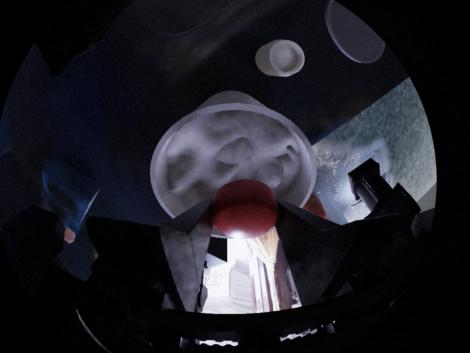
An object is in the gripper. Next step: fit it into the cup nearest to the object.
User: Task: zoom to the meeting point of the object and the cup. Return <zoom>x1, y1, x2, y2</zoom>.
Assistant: <zoom>90, 63, 380, 353</zoom>
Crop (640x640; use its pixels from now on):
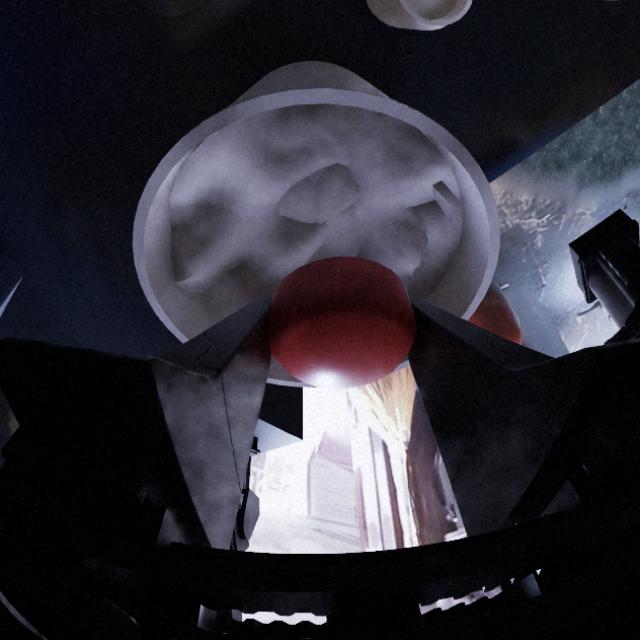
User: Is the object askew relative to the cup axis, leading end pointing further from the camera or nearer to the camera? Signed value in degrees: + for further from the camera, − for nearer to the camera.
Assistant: -0.8
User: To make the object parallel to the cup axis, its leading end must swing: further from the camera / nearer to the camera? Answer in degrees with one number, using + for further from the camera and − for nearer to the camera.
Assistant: +0.8
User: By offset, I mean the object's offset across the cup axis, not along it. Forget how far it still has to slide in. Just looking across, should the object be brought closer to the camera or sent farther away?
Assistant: closer
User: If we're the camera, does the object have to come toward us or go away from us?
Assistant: toward us
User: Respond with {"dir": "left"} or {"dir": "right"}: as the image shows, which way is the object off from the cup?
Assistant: {"dir": "right"}
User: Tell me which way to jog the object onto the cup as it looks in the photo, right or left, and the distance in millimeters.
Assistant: Left, 5.7 millimeters
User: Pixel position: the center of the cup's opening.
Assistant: (318, 284)
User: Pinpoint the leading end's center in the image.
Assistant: (339, 311)
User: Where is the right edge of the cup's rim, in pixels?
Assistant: (486, 269)
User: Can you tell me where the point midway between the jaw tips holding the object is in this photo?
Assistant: (332, 314)
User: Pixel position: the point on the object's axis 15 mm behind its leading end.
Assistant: (343, 350)
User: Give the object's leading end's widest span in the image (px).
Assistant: 139 px
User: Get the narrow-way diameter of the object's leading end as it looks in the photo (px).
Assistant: 96 px
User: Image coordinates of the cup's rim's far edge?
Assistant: (328, 382)
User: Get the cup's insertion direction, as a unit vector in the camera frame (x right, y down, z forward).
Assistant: [-0.04, -0.60, 0.80]
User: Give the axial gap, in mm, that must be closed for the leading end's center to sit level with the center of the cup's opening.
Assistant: 3.6 mm
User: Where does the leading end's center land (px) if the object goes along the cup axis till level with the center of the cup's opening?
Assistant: (339, 302)
